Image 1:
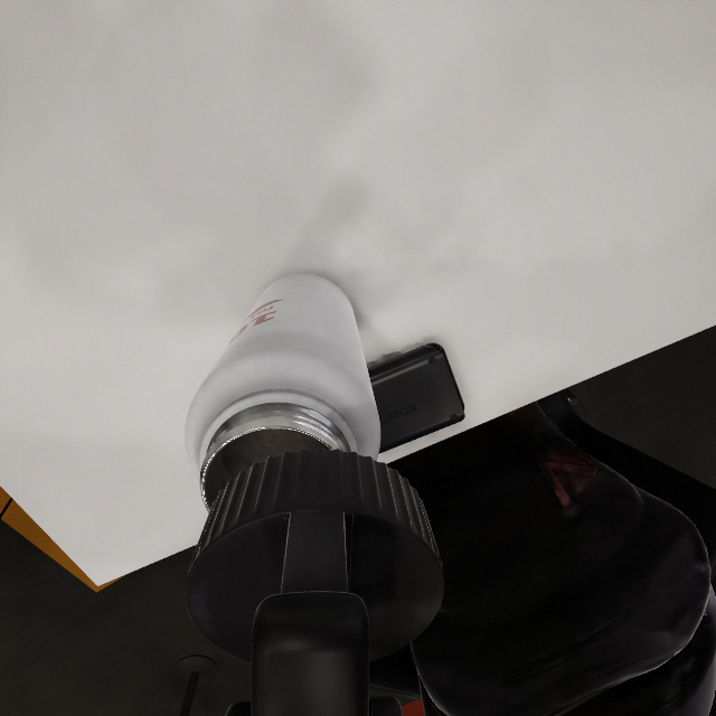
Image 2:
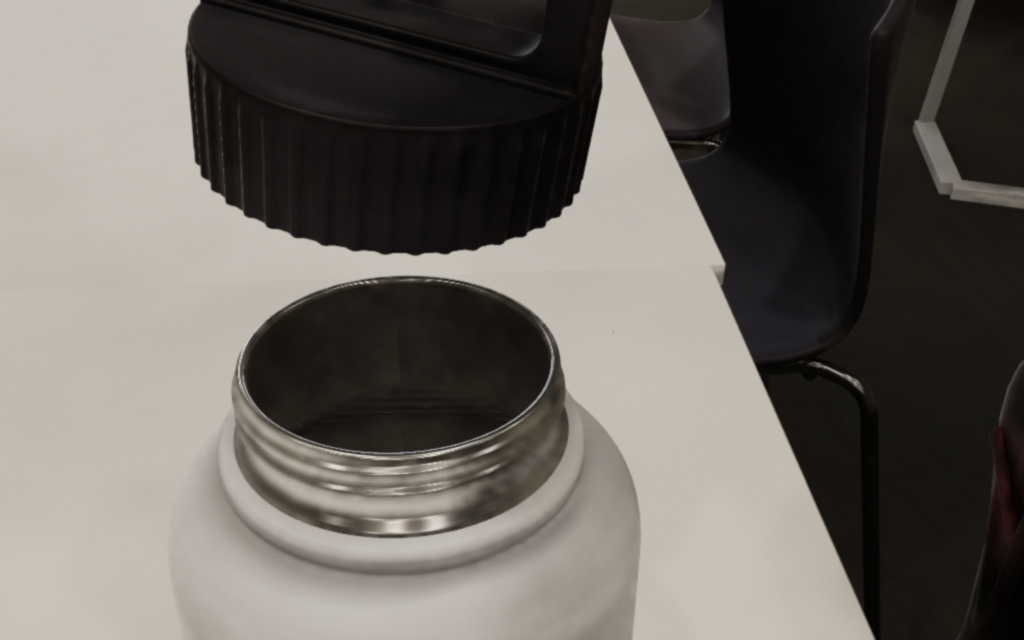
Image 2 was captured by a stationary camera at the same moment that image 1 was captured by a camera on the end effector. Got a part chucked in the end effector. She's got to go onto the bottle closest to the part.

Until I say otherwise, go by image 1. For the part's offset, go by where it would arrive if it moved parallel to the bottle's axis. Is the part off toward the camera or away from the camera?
toward the camera
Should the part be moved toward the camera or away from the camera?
away from the camera
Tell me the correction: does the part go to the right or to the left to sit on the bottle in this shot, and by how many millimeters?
To the left, 15.9 millimeters
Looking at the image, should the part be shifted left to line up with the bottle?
Yes
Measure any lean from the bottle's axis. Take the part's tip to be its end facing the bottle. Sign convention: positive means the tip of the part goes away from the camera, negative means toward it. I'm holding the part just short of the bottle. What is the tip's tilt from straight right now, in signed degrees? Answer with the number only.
-6
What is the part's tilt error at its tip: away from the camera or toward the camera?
The tip is off by 6° toward the camera.
